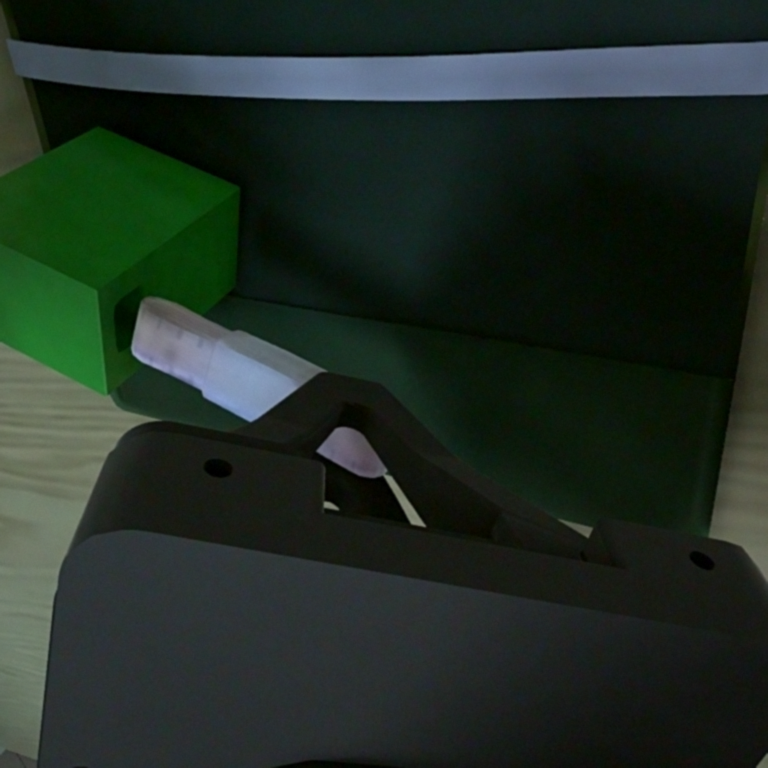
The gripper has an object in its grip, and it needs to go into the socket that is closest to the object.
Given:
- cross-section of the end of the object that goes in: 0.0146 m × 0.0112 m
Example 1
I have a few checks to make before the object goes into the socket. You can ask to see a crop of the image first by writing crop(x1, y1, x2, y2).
crop(0, 130, 360, 490)
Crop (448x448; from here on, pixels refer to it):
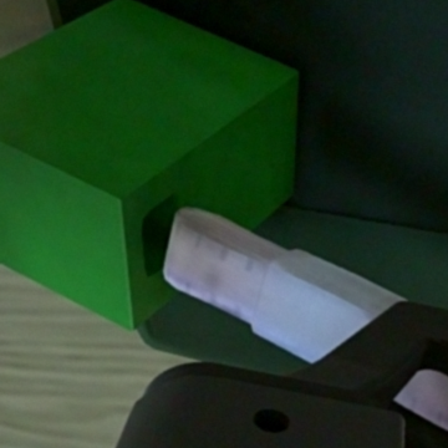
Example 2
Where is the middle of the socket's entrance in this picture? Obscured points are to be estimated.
x=164, y=233
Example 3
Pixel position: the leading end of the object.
x=175, y=240
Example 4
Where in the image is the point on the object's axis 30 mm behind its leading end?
x=320, y=311
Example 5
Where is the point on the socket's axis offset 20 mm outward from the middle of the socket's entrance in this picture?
x=254, y=277
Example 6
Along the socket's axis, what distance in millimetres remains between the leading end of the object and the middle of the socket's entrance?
7 mm
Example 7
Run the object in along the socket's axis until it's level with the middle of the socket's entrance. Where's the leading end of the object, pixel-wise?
x=145, y=225
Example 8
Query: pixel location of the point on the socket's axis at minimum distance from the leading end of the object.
x=193, y=247
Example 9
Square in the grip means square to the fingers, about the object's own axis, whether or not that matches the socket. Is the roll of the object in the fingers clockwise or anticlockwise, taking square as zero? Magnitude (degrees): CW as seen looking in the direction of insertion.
clockwise, 5 deg
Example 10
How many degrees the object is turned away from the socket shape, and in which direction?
19° clockwise
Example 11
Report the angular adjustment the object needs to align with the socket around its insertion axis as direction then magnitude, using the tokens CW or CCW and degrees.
CCW 19
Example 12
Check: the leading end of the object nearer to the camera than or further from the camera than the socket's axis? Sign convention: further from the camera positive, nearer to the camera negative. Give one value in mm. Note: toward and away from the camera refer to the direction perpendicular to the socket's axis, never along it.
-7
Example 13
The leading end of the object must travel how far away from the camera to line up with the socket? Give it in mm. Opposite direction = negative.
+7
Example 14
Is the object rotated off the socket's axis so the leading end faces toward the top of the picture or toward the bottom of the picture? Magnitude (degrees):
0 deg
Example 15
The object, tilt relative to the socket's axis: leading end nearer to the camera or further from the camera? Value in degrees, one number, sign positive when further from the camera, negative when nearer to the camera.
-2
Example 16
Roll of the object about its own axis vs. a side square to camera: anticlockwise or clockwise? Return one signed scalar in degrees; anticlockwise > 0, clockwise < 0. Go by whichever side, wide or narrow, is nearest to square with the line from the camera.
+29
